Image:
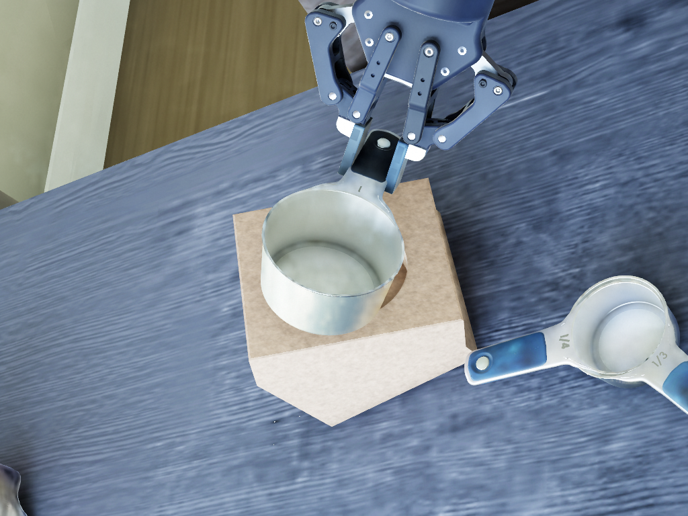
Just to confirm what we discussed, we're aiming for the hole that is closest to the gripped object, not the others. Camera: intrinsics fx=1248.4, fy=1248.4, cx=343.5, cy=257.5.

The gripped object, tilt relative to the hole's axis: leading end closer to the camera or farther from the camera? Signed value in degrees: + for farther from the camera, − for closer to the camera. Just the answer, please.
0

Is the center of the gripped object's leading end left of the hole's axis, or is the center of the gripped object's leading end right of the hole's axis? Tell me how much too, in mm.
17 mm left

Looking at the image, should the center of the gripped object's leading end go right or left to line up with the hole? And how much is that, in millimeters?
17 mm right

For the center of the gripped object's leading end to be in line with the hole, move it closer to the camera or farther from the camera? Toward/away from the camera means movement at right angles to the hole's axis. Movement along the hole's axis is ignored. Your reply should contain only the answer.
farther

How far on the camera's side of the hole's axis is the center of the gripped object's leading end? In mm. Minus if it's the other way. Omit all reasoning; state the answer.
30

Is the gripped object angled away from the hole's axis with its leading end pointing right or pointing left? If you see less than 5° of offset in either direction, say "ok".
left

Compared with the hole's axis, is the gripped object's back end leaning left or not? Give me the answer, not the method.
no
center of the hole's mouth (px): [344, 268]
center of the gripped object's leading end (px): [322, 287]
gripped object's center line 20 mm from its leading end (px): [327, 266]
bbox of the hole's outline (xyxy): [282, 220, 407, 320]
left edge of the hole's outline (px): [283, 282]
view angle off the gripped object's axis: 41°
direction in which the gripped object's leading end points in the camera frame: [-0.17, 0.65, 0.74]
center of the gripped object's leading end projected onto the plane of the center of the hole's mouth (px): [327, 309]
